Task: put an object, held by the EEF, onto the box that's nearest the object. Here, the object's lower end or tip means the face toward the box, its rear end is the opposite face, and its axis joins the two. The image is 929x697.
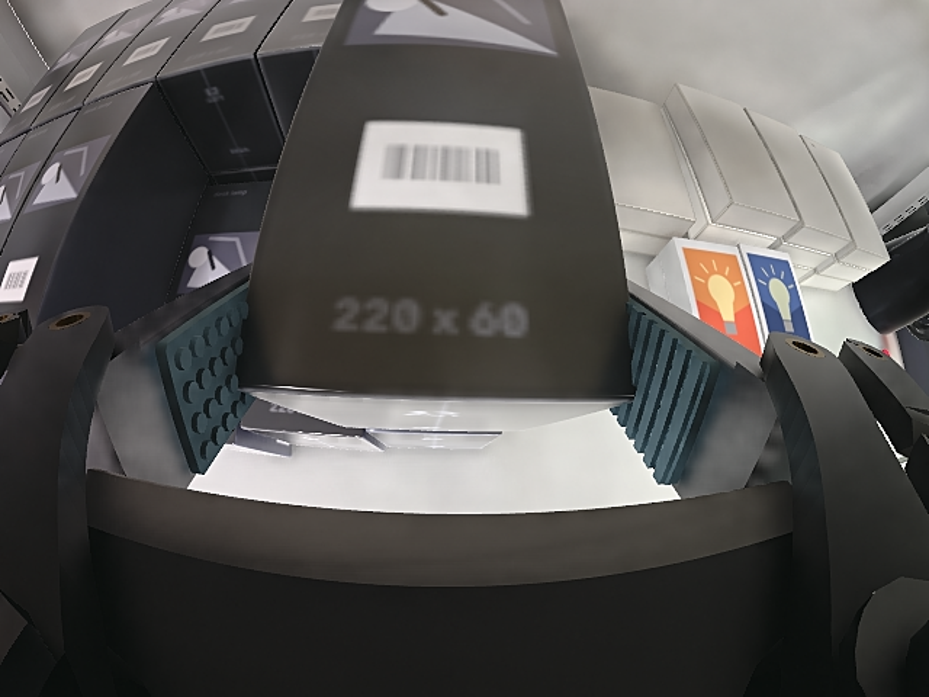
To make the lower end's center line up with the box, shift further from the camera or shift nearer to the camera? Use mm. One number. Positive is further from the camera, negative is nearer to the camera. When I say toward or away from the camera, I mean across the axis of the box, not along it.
5
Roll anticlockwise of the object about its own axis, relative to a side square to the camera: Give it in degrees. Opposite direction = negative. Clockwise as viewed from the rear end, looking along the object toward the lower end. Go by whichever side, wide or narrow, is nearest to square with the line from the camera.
1
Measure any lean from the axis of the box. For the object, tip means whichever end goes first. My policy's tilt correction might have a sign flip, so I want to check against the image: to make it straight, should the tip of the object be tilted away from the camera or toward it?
The tip should be tilted toward the camera.
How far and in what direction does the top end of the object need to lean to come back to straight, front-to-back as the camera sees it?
4° away from the camera
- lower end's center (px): (438, 227)
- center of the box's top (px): (438, 276)
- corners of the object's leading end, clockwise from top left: (383, 96), (507, 102), (520, 431), (342, 427)
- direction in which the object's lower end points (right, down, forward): [-0.09, 0.25, 0.96]
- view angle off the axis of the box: 28 degrees
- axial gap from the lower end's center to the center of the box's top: 57 mm
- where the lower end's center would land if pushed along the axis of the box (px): (437, 282)
